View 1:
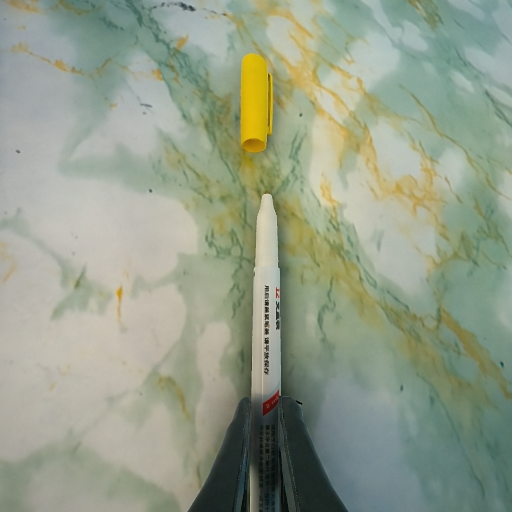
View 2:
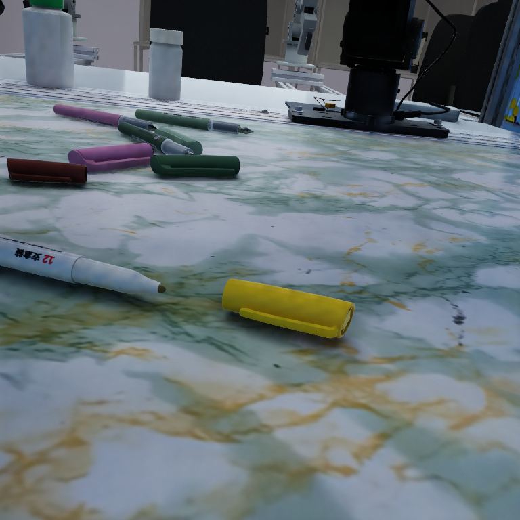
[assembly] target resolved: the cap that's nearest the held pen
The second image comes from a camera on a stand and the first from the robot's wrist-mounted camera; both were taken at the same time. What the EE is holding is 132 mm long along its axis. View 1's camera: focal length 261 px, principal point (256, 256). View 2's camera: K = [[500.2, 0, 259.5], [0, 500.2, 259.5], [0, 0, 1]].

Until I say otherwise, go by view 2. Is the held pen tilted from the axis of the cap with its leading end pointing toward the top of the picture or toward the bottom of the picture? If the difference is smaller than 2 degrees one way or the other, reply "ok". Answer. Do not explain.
ok

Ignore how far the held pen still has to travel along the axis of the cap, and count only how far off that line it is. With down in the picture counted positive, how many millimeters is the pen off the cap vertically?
3.4 mm

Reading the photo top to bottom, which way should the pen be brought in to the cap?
Toward the top

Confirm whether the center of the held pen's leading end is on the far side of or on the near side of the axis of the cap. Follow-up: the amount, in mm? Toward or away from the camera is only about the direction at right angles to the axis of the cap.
4.8 mm to the near side

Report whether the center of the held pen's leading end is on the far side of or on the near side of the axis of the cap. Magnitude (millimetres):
4.8 mm to the near side
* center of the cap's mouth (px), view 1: (253, 145)
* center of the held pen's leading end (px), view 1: (267, 190)
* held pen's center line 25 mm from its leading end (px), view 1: (266, 249)
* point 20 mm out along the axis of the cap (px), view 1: (253, 189)
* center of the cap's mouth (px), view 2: (227, 293)
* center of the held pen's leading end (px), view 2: (165, 290)
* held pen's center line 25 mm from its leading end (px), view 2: (99, 274)
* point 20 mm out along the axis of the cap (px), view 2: (172, 281)
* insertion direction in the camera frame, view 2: [0.96, 0.20, -0.21]
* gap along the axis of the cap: 19.7 mm
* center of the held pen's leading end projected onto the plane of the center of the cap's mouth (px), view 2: (221, 302)
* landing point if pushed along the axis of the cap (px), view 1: (267, 148)
